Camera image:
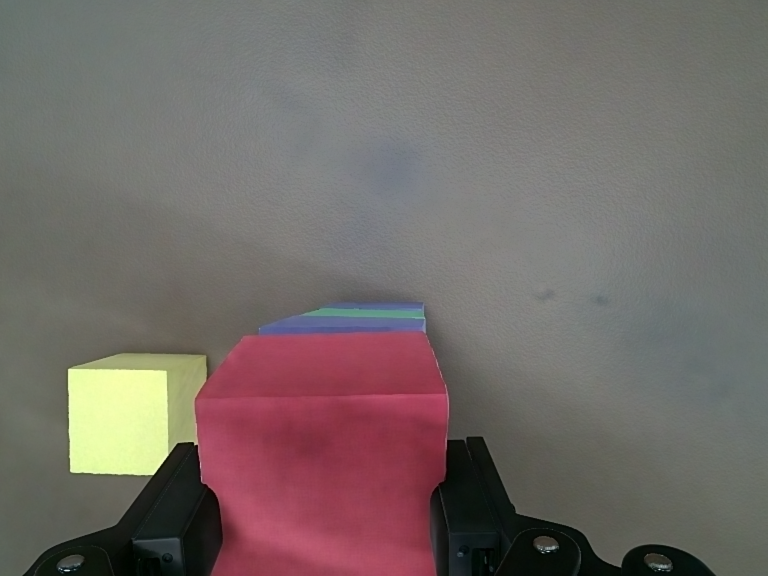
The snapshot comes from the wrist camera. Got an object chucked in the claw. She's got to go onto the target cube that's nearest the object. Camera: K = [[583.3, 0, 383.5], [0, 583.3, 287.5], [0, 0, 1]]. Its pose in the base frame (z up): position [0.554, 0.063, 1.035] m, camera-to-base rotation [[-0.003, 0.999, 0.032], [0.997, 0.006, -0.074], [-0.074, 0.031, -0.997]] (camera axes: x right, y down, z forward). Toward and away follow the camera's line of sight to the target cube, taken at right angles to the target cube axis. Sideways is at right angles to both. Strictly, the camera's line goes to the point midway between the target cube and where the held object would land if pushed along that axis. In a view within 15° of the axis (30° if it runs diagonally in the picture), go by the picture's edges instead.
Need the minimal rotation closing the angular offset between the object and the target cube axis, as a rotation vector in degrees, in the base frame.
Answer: [6, -9, 0]
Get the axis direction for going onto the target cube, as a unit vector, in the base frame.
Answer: [0.00, 0.00, -1.00]
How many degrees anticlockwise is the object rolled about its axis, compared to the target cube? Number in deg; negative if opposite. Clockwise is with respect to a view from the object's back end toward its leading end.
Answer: 1.1
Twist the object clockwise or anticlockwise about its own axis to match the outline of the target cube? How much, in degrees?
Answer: 1.1 degrees clockwise
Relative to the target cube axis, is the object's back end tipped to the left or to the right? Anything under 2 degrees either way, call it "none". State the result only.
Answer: right
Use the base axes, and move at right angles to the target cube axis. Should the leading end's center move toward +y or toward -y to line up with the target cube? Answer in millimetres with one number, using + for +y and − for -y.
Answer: -0.2
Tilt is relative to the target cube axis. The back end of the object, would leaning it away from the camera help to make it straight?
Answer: No
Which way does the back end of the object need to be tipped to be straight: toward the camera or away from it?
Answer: The back end needs to be tipped toward the camera.
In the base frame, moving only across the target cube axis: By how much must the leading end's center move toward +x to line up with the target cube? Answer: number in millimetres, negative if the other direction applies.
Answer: -0.2
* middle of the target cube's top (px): (339,410)
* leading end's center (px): (336,417)
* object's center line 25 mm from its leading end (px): (332,450)
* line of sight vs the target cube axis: 16.1 degrees
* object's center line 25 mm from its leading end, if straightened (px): (323,438)
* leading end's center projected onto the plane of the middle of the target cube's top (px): (340,411)
